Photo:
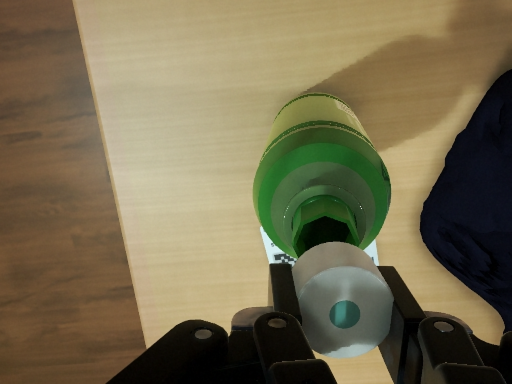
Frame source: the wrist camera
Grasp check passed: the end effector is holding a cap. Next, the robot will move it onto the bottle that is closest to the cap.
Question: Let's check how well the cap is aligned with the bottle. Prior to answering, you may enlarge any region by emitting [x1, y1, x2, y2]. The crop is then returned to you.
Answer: [240, 190, 410, 360]
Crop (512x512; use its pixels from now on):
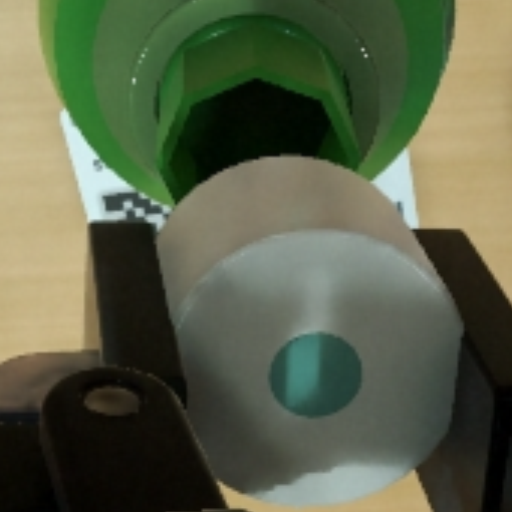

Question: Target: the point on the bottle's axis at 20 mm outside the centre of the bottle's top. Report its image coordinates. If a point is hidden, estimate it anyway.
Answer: (264, 235)

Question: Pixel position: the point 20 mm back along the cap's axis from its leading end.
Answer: (314, 372)

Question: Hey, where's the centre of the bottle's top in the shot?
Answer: (257, 161)

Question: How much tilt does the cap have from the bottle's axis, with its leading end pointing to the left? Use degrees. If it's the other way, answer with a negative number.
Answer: 6

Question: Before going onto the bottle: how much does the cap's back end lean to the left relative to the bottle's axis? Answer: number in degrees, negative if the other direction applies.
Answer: -6

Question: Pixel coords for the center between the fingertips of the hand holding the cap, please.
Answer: (268, 305)

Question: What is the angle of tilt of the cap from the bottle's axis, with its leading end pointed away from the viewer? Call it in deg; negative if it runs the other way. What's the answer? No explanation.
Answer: 2

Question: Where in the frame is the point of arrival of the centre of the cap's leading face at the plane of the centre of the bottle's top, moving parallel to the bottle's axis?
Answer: (271, 199)

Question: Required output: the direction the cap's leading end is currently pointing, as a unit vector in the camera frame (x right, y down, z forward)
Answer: [-0.02, -0.26, 0.96]

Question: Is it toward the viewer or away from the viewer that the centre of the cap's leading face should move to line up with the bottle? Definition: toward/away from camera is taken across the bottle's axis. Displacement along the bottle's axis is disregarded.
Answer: Toward

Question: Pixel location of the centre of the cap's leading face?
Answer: (280, 281)

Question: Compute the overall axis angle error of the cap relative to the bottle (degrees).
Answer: 7 degrees
